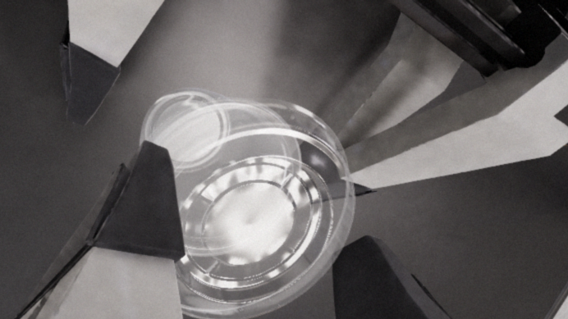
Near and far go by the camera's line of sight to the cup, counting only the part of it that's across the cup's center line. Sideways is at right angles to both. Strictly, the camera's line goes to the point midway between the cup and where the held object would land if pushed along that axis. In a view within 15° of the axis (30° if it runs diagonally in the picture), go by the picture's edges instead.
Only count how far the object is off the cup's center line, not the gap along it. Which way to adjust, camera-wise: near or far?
Far.
